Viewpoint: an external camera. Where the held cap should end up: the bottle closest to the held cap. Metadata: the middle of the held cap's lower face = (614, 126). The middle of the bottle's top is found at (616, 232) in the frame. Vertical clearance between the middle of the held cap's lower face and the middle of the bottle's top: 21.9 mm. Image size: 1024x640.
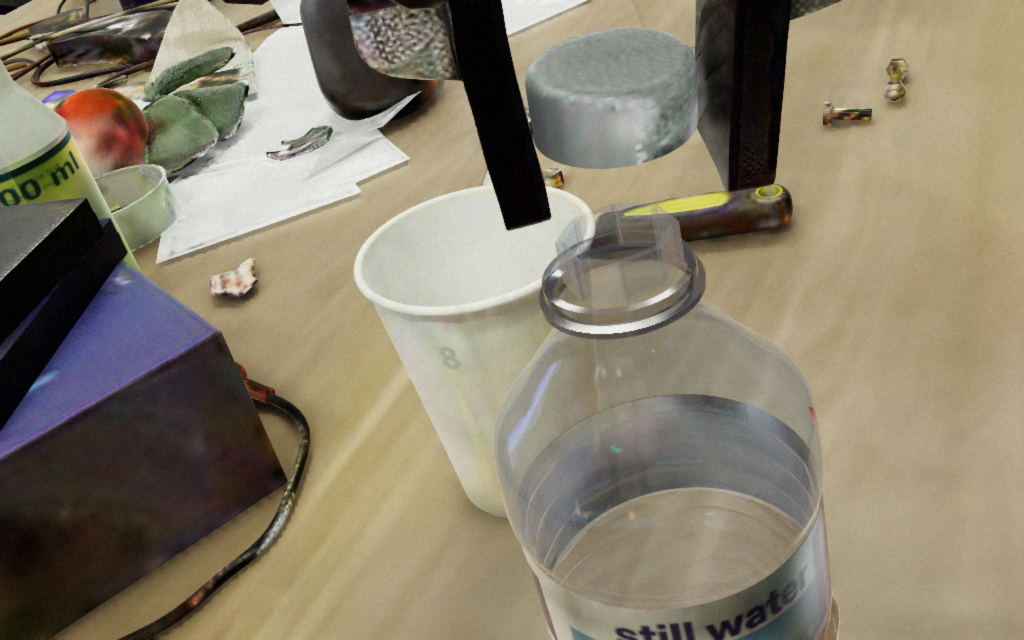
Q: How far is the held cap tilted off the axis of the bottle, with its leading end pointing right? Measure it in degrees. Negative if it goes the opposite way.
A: -2.5
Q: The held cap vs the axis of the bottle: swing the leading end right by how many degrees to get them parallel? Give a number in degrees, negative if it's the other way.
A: +2.5
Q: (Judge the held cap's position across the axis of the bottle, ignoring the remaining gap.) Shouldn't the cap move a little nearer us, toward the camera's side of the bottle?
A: No
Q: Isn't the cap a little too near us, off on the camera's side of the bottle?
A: Yes
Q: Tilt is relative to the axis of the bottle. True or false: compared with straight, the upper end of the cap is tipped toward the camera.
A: True
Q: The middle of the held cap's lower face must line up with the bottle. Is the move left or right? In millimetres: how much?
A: Left, 3.0 mm
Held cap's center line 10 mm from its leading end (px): (607, 66)
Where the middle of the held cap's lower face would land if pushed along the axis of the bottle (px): (636, 246)
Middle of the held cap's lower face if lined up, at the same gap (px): (593, 115)
